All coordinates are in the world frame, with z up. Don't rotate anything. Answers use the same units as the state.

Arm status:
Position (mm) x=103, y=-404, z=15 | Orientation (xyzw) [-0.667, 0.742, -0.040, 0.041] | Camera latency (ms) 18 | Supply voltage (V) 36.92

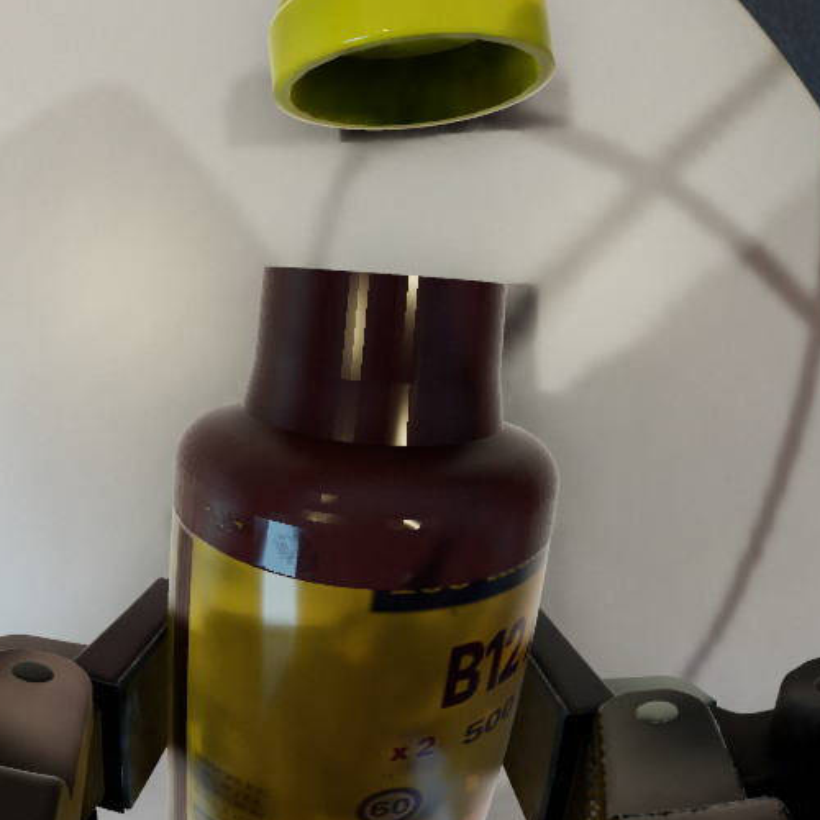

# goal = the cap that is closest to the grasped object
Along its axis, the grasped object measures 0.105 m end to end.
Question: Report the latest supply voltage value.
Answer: 36.92 V
